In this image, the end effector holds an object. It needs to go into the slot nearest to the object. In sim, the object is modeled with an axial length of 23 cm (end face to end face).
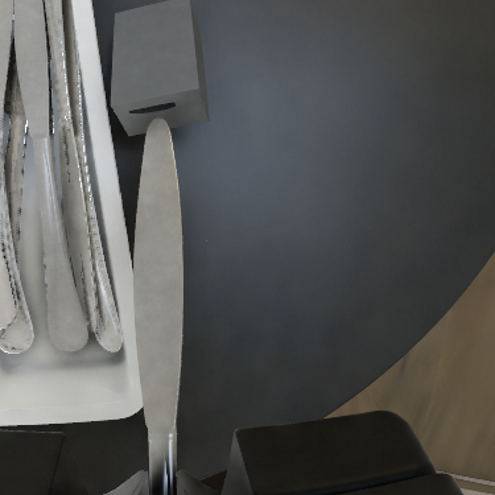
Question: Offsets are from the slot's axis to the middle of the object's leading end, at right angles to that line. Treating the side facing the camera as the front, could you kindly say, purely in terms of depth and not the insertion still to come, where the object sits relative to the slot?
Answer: Behind it
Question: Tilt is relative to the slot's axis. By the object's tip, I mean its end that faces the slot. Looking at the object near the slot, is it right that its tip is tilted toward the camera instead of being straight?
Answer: Yes
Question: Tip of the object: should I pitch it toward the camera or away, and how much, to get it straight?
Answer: Away, 8.7°
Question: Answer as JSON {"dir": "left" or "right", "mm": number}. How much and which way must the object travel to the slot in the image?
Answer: {"dir": "left", "mm": 2.0}
